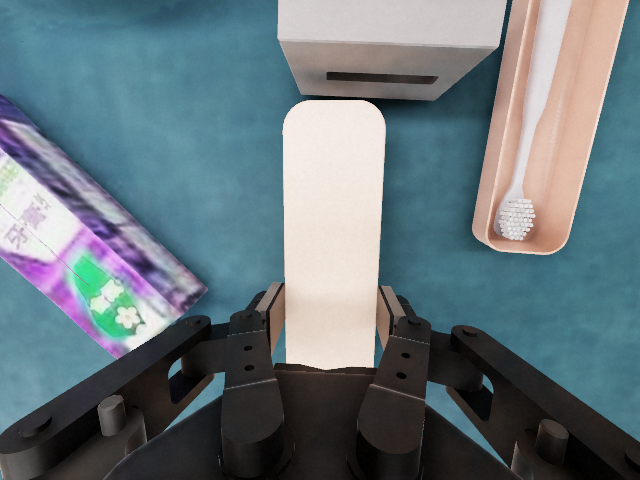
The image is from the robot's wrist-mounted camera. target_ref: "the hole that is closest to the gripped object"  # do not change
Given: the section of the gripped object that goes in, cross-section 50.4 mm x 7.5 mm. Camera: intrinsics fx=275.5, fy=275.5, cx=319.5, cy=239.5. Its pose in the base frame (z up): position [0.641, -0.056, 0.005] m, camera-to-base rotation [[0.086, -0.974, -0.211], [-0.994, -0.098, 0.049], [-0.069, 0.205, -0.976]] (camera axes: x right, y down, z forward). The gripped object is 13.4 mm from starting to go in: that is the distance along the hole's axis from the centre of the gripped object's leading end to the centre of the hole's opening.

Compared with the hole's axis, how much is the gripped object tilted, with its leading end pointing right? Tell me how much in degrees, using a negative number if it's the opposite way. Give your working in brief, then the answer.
Leading end at (334, 101)
50 mm back along its center line: (332, 204)
If it were straight, that would be at (327, 204)
The difference has a component of 5.2 px right
At about 1.9 px/mm, that's 5.2 / 1.9 = 2.7 mm
Its rear end leans asin(2.7 / 50) = 3° that way, so its leading end points left
Final answer: -3
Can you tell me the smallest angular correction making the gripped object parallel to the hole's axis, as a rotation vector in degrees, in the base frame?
[0, -1, -3]
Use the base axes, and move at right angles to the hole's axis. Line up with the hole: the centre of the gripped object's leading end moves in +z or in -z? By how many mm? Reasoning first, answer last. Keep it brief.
Move right ≈ 21.7 mm, along [0.03, -1.00, 0.04]
Move away from the camera ≈ 7.6 mm, along [0.00, -0.04, -1.00]
z: 21.7 × 0.04 + 7.6 × -1.0 = -6.7 mm
Final answer: -z, 6.7 mm
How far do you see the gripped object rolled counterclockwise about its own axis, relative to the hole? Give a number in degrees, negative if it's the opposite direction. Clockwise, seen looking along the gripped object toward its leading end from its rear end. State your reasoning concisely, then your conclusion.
Across its leading end, its midline runs from (298, 101) to (369, 101)
Matched to the hole, that would run from (298, 101) to (369, 101)
So it's rolled about 0°
Final answer: 0
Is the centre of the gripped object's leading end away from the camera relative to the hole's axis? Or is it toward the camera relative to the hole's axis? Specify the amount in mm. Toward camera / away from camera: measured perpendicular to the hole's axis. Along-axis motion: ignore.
toward, 7.6 mm
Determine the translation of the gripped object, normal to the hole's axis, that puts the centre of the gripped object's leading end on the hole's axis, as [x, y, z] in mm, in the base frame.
[0.6, -22.0, -6.8]
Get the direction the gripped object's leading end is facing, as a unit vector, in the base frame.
[1.00, 0.08, -0.02]
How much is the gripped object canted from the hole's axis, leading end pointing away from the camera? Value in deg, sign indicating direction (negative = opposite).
1
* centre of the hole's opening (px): (380, 78)
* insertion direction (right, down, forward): [0.06, -0.98, -0.21]
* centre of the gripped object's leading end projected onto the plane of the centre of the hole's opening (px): (336, 71)
